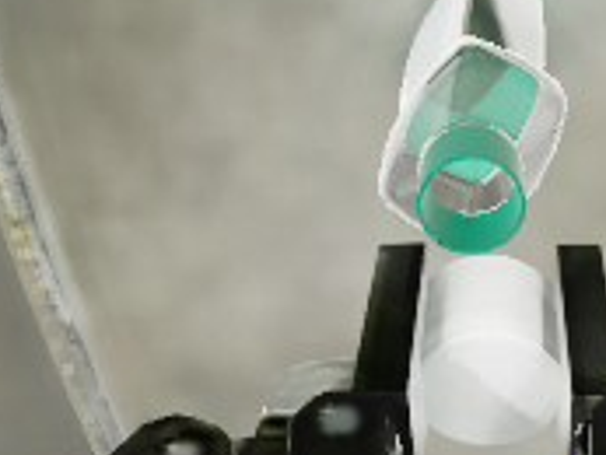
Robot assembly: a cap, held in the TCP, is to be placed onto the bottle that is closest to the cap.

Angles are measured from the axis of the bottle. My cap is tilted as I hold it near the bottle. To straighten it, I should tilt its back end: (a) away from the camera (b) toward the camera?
b
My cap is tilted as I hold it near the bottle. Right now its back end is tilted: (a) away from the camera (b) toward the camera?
a
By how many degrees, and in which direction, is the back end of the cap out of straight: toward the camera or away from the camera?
8.5°, away from the camera
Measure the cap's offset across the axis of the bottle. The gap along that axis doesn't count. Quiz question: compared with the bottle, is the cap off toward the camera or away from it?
Away from it
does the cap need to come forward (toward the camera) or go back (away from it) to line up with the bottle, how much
forward, 4.8 mm
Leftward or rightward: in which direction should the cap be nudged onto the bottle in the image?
Leftward
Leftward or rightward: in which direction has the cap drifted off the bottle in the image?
Rightward
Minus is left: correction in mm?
-2.2 mm
